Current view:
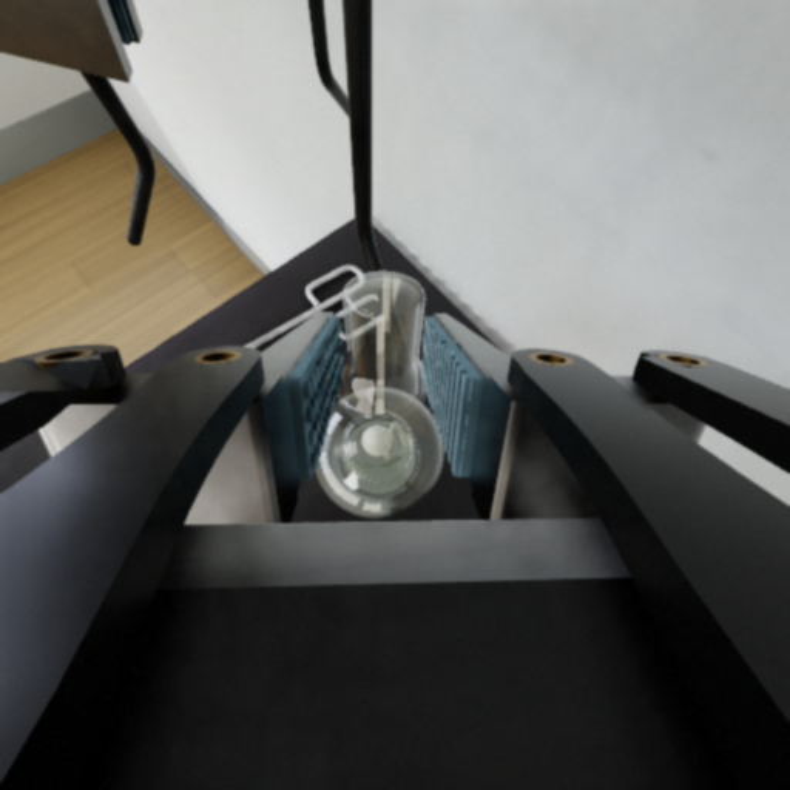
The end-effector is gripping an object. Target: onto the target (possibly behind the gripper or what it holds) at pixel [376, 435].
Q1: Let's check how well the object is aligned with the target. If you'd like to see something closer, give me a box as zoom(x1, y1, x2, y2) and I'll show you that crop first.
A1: zoom(270, 310, 450, 490)
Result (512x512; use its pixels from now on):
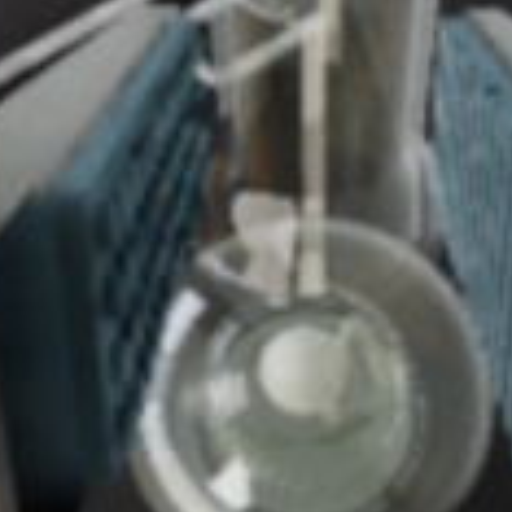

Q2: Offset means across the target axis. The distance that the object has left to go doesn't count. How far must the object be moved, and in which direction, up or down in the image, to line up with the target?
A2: 10 mm down

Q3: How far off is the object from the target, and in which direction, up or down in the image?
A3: 10 mm up

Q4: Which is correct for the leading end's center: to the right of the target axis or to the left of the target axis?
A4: right

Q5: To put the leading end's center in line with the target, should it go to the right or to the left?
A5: left

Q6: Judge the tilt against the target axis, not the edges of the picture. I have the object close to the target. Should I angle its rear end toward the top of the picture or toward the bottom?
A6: Bottom

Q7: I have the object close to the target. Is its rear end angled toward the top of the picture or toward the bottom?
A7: Top

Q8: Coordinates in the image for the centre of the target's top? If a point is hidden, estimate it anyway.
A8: [302, 355]

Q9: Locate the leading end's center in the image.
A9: [320, 214]

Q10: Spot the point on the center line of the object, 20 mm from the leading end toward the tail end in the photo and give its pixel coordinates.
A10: [321, 97]

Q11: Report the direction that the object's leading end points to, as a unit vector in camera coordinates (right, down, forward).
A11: [-0.03, 0.67, 0.74]

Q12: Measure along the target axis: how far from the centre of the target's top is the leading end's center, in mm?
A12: Unclear from nearly end-on: about 51 to 69 mm. A look from the side would settle it.

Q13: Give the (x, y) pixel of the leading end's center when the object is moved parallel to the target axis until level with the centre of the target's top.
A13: [320, 304]

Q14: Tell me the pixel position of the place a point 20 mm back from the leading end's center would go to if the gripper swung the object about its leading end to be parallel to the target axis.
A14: [319, 159]
